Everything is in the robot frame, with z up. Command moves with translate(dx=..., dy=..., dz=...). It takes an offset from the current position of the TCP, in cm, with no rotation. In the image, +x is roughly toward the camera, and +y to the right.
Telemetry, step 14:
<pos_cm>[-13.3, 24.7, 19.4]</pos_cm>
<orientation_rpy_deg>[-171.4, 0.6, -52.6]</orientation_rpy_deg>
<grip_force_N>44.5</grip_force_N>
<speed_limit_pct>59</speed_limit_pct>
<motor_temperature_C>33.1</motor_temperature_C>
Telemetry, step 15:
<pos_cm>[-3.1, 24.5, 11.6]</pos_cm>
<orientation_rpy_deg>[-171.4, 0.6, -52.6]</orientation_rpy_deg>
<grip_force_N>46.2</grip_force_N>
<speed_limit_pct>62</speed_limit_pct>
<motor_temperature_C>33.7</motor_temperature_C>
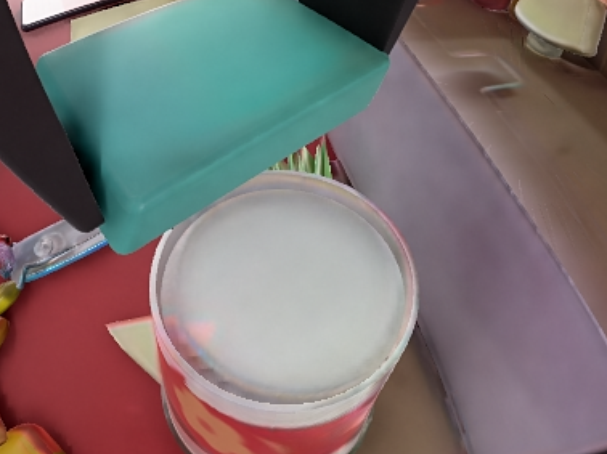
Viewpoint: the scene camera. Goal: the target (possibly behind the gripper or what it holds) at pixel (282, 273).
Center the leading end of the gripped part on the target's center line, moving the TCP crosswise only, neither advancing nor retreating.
translate(dx=1.5, dy=1.5, dz=0.0)
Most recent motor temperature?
33.7 C
